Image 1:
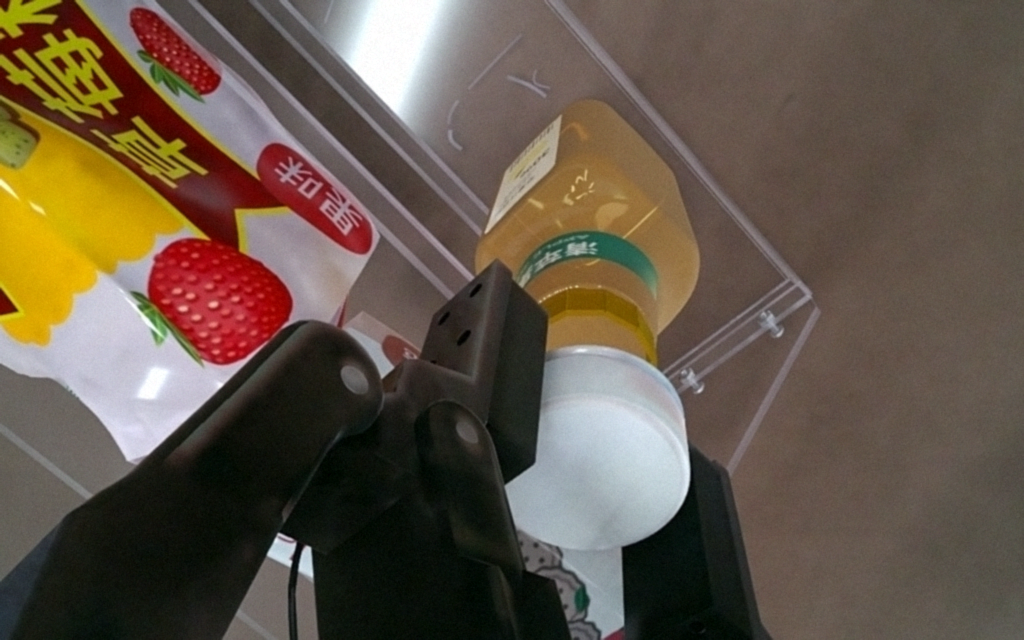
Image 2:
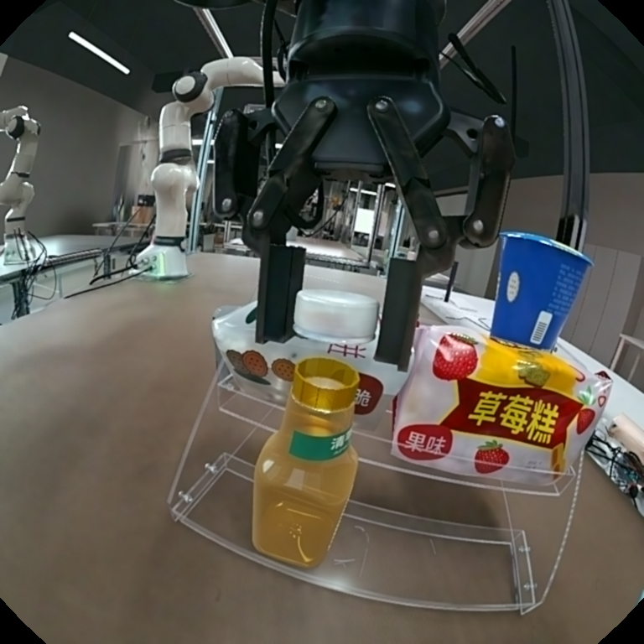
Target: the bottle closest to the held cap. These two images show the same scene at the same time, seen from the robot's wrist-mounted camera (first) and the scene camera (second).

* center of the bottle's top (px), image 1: (585, 374)
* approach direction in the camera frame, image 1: [0.09, -0.42, 0.90]
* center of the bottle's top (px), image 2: (327, 371)
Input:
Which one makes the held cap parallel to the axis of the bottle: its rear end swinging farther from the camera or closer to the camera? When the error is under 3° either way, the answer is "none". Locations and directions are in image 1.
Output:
closer
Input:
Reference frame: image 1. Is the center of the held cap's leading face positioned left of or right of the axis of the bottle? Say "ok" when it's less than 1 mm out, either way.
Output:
ok
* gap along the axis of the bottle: 0.022 m
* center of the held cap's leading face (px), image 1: (587, 424)
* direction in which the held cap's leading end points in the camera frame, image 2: [-0.11, 0.97, 0.23]
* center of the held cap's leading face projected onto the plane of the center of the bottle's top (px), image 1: (587, 373)
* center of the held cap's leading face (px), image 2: (334, 331)
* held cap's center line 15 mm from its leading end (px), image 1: (586, 473)
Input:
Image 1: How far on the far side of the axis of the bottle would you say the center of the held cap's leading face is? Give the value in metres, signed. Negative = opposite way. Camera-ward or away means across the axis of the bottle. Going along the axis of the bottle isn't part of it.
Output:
0.000
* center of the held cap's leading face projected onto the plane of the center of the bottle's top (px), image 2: (326, 371)
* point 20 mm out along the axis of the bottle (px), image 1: (584, 420)
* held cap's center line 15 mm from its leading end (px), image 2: (338, 300)
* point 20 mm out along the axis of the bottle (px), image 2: (334, 334)
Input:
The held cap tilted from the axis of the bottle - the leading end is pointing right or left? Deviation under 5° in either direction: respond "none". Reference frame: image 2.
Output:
none
